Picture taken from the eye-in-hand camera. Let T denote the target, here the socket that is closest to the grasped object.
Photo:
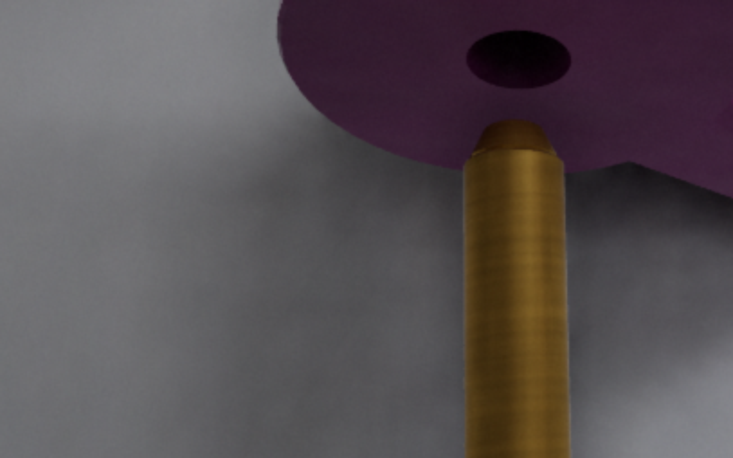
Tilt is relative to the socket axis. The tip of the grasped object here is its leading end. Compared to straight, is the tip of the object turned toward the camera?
Yes

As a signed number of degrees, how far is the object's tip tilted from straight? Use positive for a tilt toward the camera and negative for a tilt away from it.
+11°

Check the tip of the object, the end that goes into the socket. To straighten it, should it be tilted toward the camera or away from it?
Away from it

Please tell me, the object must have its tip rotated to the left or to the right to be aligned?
To the right.

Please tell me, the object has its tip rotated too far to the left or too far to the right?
Too far to the left.
